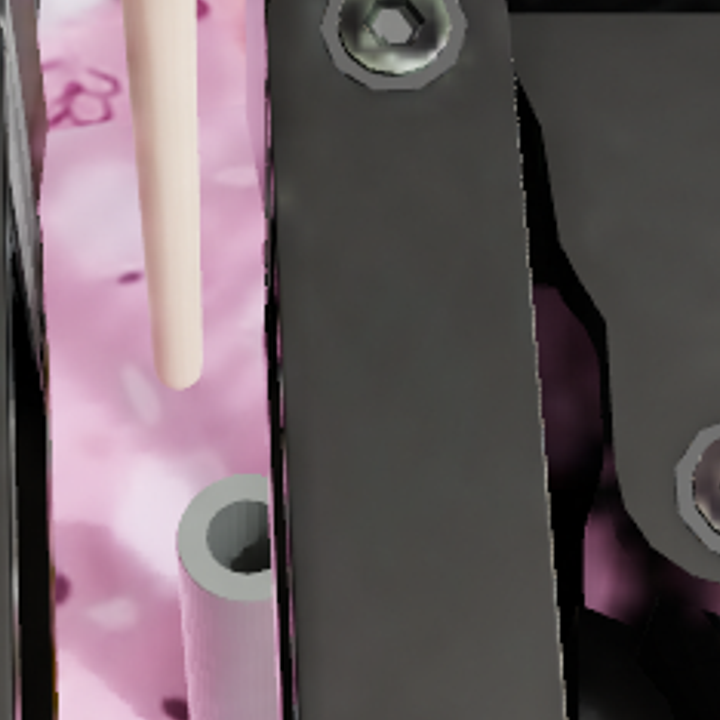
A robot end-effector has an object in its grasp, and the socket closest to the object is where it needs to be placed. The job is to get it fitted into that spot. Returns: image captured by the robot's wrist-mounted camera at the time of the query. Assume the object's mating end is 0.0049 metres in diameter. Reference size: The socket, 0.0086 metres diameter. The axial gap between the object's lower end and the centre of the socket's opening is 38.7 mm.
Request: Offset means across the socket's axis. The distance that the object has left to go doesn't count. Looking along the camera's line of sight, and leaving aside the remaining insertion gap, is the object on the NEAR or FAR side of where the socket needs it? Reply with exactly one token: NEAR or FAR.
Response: NEAR
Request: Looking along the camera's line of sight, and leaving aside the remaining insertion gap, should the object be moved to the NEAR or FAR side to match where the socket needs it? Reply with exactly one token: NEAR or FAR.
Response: FAR
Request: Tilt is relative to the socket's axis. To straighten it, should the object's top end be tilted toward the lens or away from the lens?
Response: Away from the lens, 6 degrees.
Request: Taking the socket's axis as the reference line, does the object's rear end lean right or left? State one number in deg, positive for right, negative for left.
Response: +1
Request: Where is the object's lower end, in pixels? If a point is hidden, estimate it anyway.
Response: (178, 372)
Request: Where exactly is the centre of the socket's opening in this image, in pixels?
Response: (247, 536)
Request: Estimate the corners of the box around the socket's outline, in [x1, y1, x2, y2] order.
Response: [206, 499, 289, 574]
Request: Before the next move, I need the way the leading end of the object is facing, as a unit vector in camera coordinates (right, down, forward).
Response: [0.02, 0.45, 0.89]
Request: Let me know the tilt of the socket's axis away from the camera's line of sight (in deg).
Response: 27
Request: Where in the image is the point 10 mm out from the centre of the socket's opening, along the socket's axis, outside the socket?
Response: (245, 492)
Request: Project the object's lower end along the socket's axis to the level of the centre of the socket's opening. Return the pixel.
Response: (191, 557)
